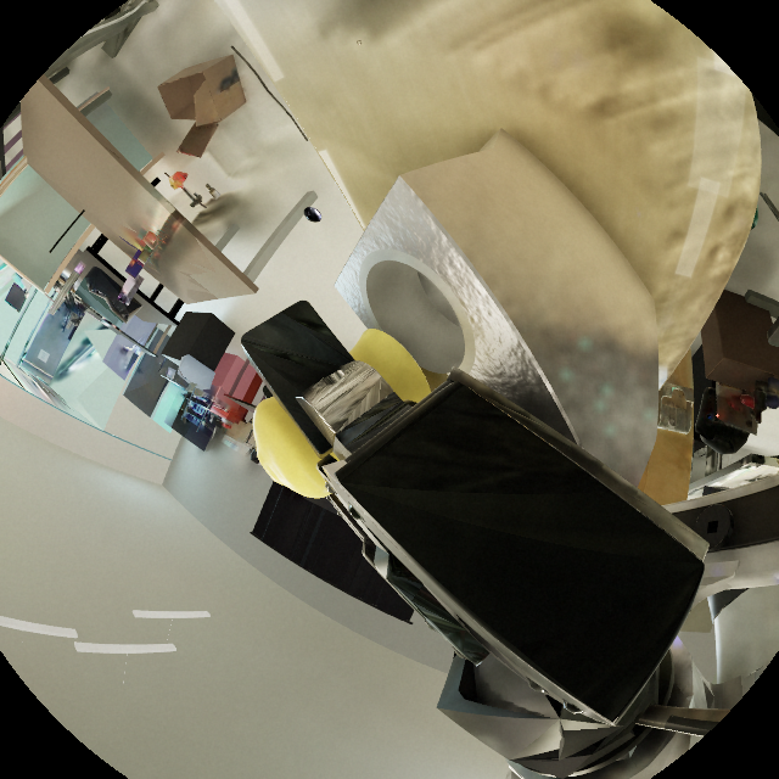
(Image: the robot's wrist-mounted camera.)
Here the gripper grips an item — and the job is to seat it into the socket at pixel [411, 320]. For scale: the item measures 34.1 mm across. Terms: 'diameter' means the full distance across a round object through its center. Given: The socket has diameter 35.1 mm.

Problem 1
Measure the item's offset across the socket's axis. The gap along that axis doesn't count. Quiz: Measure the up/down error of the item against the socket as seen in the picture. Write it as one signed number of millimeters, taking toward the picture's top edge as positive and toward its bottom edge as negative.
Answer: -9 mm
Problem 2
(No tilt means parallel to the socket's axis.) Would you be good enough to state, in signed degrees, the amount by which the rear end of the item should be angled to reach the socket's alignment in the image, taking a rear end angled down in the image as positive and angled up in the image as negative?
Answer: +4°
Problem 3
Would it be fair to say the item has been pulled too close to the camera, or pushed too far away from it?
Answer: pushed
